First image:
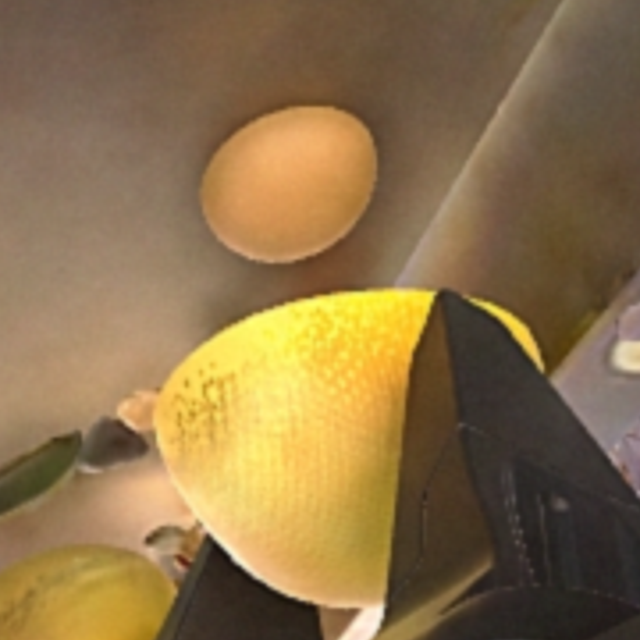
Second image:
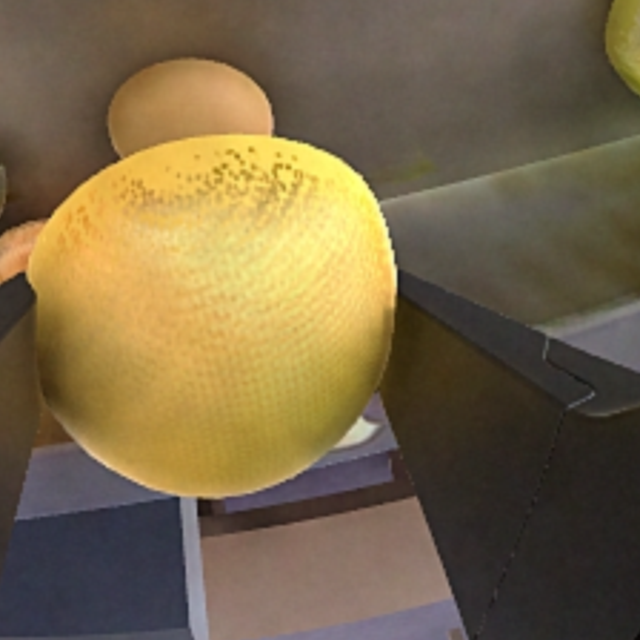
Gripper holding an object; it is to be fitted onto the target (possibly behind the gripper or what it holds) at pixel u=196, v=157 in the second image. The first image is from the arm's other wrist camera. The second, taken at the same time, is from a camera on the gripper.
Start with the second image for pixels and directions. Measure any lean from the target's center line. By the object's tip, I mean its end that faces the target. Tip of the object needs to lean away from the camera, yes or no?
Yes
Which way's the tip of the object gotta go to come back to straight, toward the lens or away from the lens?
Away
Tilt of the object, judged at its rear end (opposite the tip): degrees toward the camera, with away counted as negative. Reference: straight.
-3°
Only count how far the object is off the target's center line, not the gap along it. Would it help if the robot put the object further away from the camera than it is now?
No
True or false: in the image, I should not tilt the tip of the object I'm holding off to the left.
False
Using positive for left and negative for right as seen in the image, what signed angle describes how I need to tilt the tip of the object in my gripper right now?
3°
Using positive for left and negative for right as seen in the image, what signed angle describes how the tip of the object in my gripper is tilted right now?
-3°
